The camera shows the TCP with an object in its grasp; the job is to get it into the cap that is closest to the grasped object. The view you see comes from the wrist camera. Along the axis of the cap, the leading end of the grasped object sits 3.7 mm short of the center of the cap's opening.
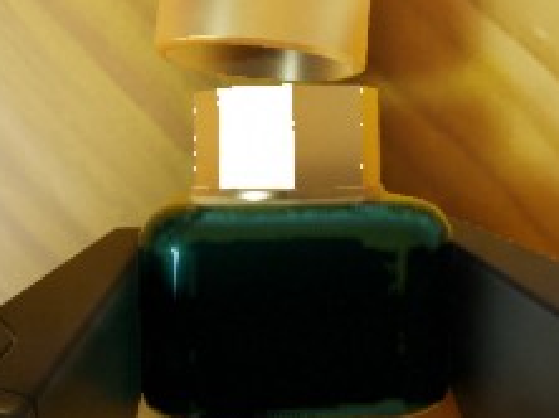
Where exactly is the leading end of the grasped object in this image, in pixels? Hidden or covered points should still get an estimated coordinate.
(286, 88)

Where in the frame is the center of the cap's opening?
(258, 64)

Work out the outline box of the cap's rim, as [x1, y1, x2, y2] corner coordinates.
[165, 44, 351, 80]

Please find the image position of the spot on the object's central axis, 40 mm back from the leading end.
(288, 372)

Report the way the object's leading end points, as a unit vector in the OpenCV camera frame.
[-0.01, -1.00, 0.06]

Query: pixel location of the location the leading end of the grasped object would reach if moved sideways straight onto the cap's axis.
(256, 89)

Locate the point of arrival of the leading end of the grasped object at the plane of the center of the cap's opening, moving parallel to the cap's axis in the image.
(288, 62)

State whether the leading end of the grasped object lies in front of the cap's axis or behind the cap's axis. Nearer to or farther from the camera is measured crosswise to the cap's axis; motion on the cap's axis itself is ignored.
In front

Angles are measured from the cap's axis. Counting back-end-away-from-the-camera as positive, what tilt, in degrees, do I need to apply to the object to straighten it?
-3 degrees

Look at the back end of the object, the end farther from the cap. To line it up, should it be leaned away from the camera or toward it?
Toward it

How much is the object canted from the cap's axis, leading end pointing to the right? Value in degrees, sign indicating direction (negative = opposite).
-6

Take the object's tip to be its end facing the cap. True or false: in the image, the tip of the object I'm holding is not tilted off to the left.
False
